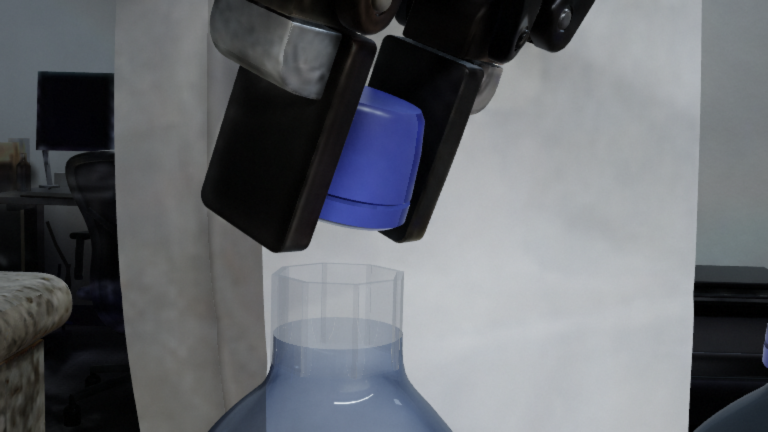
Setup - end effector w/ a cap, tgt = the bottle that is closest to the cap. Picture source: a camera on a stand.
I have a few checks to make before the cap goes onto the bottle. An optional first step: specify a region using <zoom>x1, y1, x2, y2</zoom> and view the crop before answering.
<zoom>190, 70, 480, 360</zoom>
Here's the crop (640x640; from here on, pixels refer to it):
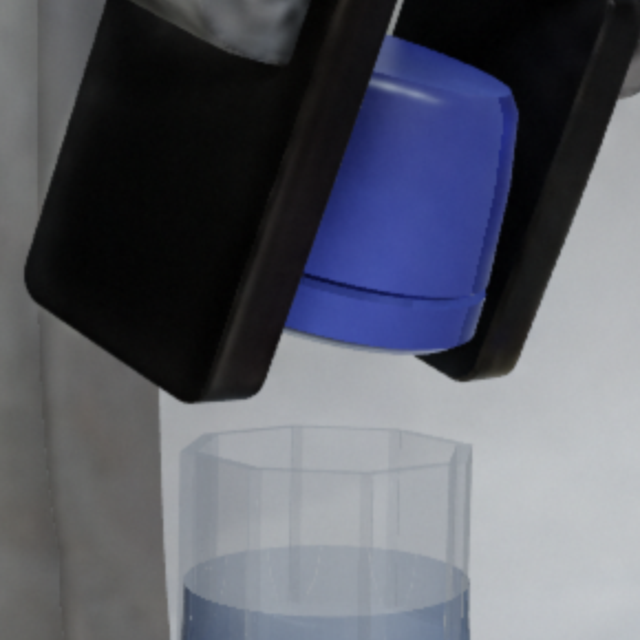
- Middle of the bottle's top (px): (330, 447)
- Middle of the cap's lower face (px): (295, 287)
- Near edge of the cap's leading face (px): (282, 338)
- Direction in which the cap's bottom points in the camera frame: [-0.29, 0.92, 0.26]
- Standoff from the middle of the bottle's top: 14 mm
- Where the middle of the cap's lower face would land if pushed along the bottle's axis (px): (292, 448)
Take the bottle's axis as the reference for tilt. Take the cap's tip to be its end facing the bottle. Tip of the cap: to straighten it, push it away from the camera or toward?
Toward
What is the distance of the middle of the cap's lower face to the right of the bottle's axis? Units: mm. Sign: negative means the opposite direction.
-3
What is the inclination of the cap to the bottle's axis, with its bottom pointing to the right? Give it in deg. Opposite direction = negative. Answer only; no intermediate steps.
-15
